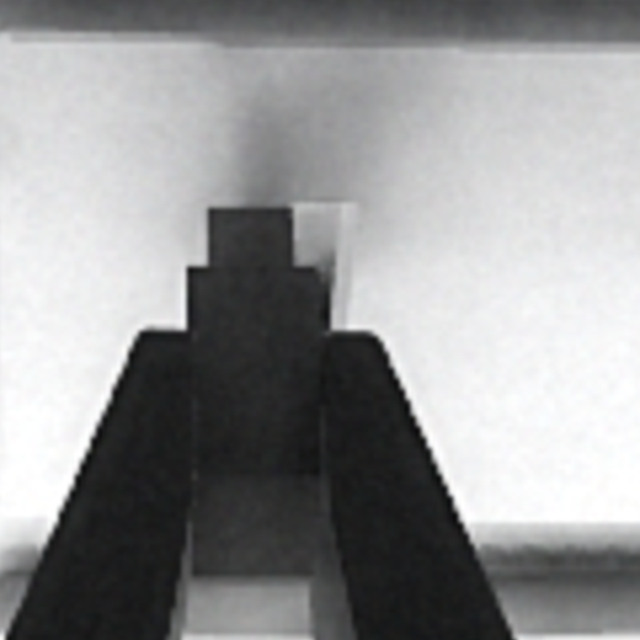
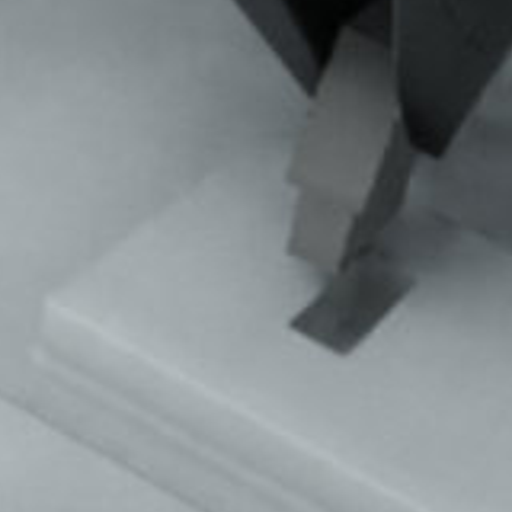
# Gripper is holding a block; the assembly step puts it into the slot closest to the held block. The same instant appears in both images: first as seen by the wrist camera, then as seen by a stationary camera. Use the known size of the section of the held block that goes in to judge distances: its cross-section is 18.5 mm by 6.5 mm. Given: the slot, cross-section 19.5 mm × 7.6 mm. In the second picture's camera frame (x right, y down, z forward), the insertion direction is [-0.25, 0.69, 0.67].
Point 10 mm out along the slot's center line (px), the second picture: [377, 231]
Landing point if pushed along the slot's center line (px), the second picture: [334, 267]
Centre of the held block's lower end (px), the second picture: [345, 228]
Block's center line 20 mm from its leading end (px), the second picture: [386, 75]
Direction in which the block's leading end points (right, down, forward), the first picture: [0.03, -0.48, 0.88]
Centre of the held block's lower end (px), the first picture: [248, 303]
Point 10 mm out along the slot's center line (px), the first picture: [312, 377]
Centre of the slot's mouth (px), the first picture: [304, 301]
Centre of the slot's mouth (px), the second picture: [356, 301]

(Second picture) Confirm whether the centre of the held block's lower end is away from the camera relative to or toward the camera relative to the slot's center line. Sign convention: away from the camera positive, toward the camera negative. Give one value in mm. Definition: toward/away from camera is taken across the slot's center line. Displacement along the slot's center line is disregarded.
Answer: 5.3

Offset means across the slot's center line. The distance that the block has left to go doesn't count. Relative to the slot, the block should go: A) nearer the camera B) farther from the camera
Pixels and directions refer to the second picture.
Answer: A
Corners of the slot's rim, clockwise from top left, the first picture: [265, 202], [359, 203], [339, 393], [251, 392]
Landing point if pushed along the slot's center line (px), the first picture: [245, 262]
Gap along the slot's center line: 5.6 mm

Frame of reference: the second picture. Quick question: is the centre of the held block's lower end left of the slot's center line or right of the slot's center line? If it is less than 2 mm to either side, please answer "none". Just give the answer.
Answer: Left

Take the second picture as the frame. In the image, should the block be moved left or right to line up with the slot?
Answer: Right

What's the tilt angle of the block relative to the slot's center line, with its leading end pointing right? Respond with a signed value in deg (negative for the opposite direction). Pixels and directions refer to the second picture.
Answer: 1

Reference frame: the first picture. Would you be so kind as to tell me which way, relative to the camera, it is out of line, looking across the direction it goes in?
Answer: Toward the camera

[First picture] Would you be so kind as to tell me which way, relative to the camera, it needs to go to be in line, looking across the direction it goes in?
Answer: Away from the camera
